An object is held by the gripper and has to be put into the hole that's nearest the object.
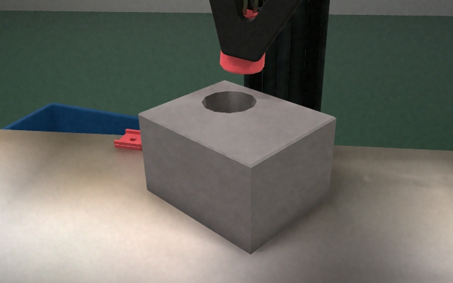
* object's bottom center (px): (241, 67)
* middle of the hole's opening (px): (229, 101)
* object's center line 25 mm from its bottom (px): (246, 3)
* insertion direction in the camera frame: [0.02, 0.88, 0.47]
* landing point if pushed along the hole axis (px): (242, 96)
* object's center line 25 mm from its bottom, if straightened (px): (241, 3)
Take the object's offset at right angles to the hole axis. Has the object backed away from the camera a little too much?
Yes
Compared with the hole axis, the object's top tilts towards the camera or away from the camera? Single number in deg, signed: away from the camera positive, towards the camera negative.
0
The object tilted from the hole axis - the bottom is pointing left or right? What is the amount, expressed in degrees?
left, 4°
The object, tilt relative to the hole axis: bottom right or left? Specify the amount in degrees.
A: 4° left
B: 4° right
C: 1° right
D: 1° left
A
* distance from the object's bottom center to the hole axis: 7.3 mm
